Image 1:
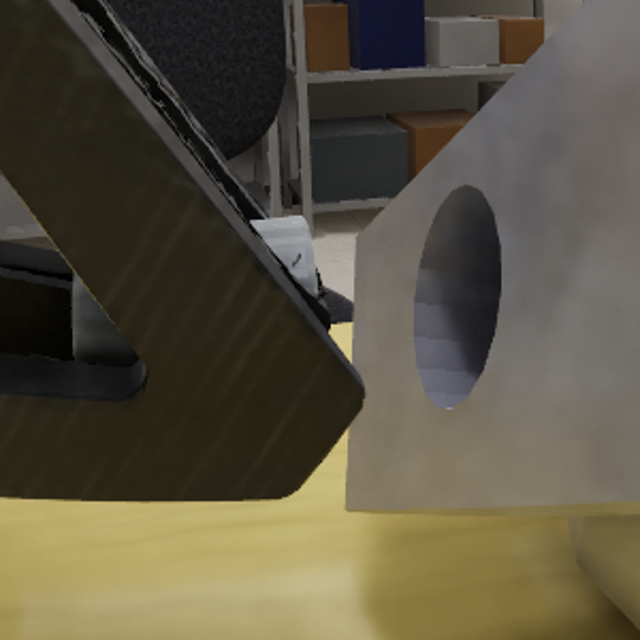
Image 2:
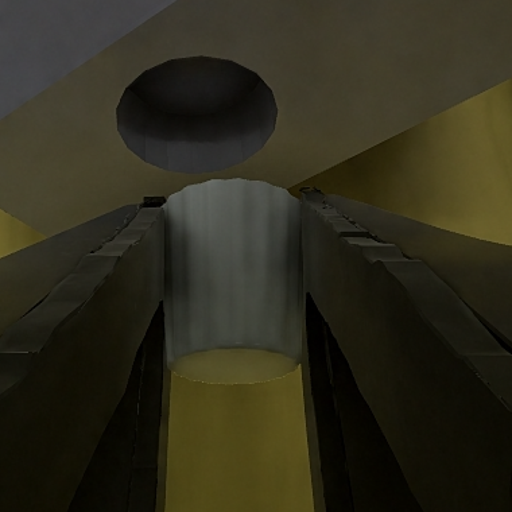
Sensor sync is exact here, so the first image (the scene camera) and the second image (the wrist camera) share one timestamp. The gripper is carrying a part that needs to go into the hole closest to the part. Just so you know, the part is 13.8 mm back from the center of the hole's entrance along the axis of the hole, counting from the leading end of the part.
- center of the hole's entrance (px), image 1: (452, 296)
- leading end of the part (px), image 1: (309, 318)
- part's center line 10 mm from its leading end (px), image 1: (192, 322)
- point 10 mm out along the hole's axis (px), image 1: (349, 285)
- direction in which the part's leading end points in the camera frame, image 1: [1.00, -0.04, 0.03]
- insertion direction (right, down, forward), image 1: [0.98, 0.11, 0.14]
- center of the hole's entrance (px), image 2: (197, 120)
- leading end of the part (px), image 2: (231, 212)
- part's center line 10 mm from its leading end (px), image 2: (232, 289)
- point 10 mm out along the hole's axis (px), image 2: (201, 179)
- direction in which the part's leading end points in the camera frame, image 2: [-0.01, -0.91, 0.42]
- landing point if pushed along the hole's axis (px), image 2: (223, 130)
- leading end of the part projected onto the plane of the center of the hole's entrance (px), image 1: (459, 332)
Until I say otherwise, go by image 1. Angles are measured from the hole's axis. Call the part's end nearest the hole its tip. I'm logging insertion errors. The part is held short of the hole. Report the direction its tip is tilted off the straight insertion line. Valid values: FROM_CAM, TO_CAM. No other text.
TO_CAM
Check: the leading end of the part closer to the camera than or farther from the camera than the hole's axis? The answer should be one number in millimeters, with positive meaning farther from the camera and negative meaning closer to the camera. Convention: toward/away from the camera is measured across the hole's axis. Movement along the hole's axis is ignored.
-2.4
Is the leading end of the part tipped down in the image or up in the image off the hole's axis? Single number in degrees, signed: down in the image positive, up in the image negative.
-8
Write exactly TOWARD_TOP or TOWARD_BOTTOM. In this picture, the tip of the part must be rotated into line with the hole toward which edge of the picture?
TOWARD_BOTTOM
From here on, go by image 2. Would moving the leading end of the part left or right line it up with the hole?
left
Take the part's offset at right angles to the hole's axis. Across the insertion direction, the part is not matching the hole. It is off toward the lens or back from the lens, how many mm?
Back from the lens, 2.2 mm.
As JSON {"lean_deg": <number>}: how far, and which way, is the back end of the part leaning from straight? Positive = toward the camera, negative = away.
{"lean_deg": -10}
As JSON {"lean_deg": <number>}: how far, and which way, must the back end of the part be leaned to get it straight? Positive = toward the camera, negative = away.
{"lean_deg": 10}
